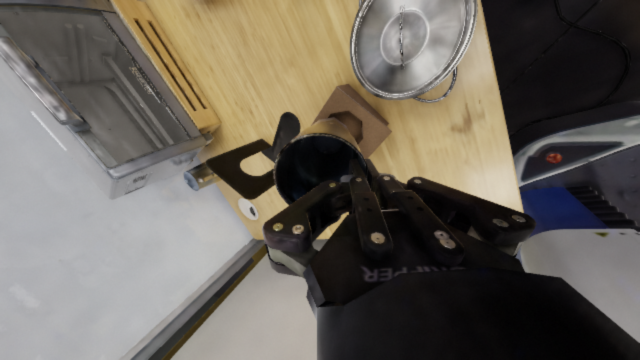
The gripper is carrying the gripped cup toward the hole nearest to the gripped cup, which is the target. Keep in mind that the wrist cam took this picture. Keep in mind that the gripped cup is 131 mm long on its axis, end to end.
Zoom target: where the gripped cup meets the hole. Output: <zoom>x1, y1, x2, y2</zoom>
<zoom>280, 100, 390, 210</zoom>
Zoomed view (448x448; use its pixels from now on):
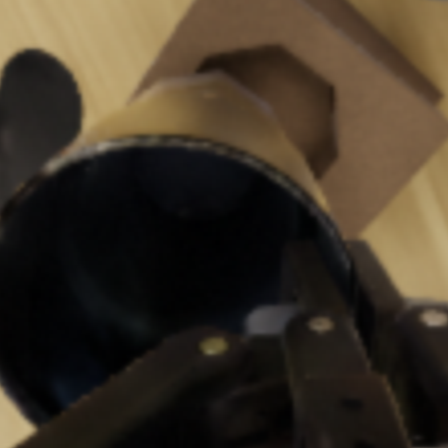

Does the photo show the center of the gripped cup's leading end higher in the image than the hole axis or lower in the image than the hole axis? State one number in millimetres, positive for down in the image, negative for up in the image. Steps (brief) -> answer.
Leading end at (201, 149), hole at (252, 135)
Gap along the axis ≈ 4.1 mm
Pushed straight in, it lands at (202, 146)
Its miss has a component of 12.1 px down in the image
Scale that way ≈ 2.83 px/mm
Offset = 12.1 / 2.83 = 4.3 mm
Answer: 4.3

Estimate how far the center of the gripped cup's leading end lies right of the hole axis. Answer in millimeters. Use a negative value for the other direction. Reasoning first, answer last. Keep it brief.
Leading end at (201, 149), hole at (252, 135)
Gap along the axis ≈ 4.1 mm
Pushed straight in, it lands at (202, 146)
Its miss has a component of 50.1 px left
Scale that way ≈ 2.86 px/mm
Offset = 50.1 / 2.86 = 17.5 mm
Answer: -17.5
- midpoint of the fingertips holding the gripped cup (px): (321, 277)
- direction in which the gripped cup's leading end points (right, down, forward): [0.10, -0.48, 0.87]
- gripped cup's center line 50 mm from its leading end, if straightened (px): (193, 196)
